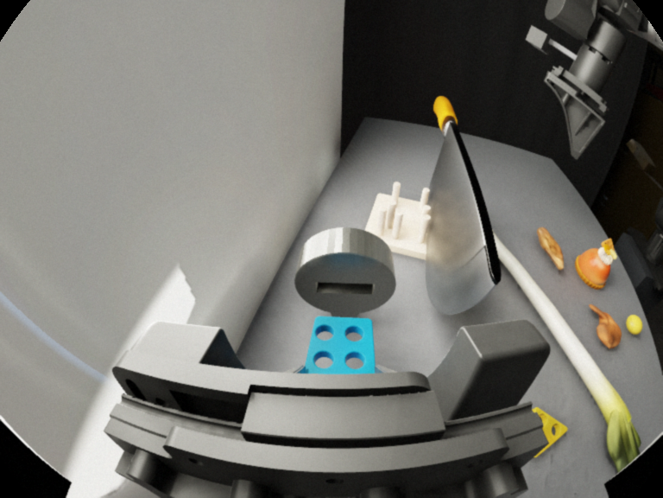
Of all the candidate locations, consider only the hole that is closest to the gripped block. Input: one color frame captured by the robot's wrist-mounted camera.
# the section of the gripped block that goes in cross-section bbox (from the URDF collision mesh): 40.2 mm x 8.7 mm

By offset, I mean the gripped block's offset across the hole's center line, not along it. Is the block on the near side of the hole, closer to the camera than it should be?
Yes

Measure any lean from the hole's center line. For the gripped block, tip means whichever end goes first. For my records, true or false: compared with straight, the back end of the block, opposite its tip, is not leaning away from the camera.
True

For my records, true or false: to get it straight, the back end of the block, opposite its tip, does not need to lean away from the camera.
False
